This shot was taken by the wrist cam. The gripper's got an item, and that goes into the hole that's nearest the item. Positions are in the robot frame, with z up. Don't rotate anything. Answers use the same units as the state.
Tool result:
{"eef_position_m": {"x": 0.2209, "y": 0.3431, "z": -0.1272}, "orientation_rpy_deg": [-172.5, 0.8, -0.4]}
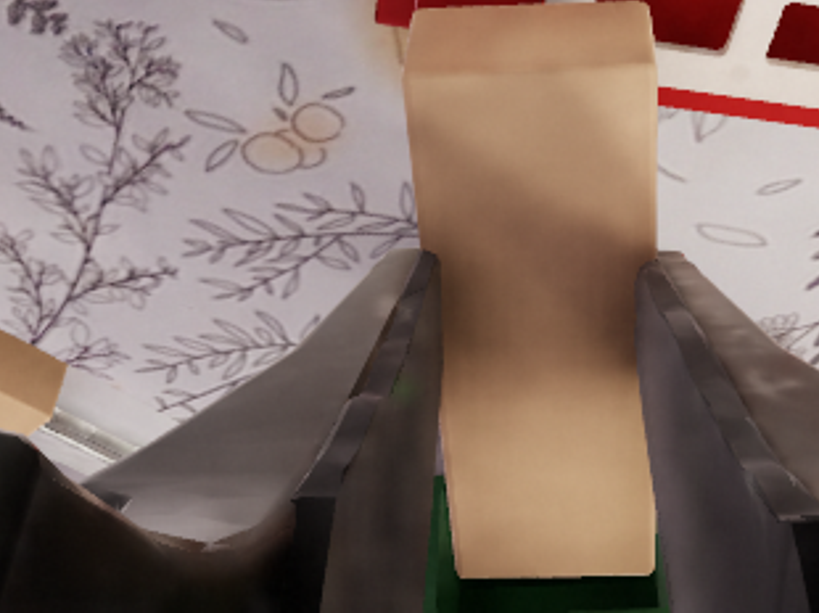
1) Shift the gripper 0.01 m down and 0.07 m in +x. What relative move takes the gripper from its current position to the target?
{"x": 0.0700, "y": 0.0000, "z": -0.0100}
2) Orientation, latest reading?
[-172.5, 0.8, -0.4]
